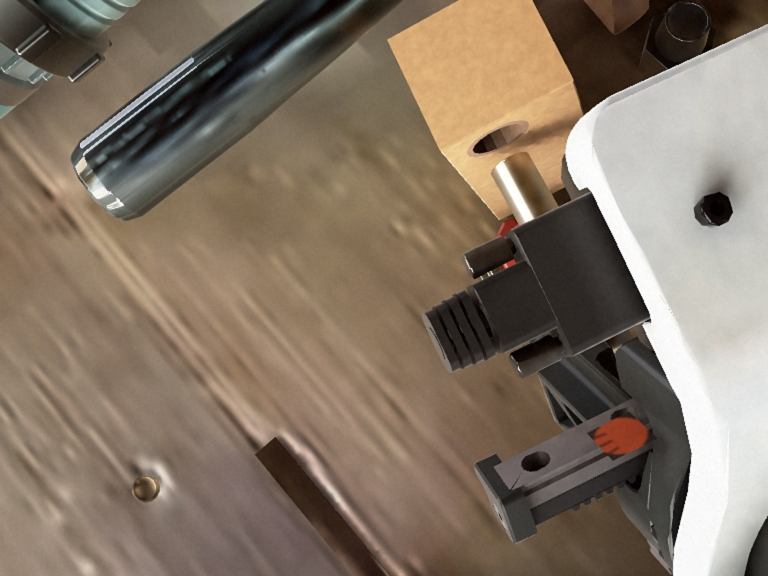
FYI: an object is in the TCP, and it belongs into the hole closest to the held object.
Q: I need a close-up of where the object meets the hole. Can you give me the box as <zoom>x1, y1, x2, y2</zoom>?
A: <zoom>400, 110, 540, 250</zoom>
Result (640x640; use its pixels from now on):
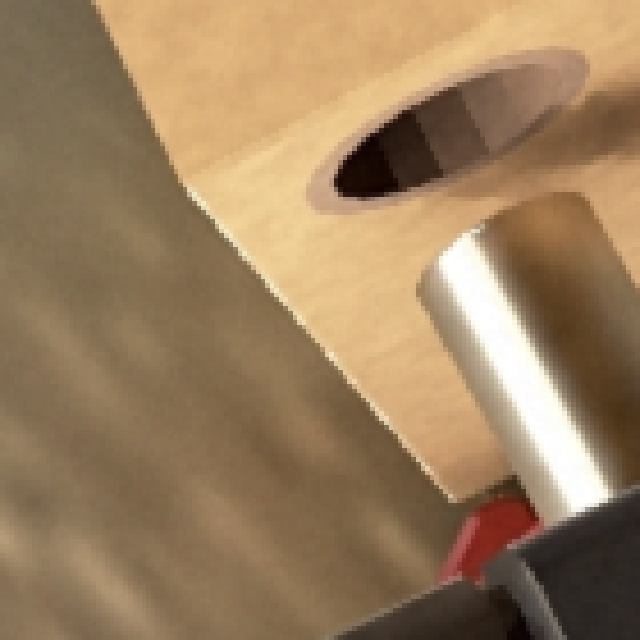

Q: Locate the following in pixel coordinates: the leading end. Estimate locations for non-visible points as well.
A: (499, 243)

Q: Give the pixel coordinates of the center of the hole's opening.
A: (447, 132)

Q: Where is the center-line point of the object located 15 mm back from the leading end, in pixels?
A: (615, 450)

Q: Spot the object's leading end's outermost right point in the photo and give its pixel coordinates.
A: (586, 194)

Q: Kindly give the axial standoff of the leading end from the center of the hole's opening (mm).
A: 5.3 mm

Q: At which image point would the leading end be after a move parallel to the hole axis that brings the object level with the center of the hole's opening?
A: (462, 168)

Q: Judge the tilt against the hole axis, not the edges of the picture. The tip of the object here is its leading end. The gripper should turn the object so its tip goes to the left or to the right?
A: So the tip goes to the right.

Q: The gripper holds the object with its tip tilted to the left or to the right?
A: The tip is tilted to the left.

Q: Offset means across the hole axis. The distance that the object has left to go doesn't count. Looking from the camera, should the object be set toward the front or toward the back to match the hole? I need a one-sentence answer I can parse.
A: It should be set toward the front.

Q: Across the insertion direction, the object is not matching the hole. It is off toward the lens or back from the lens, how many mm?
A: Back from the lens, 7.6 mm.
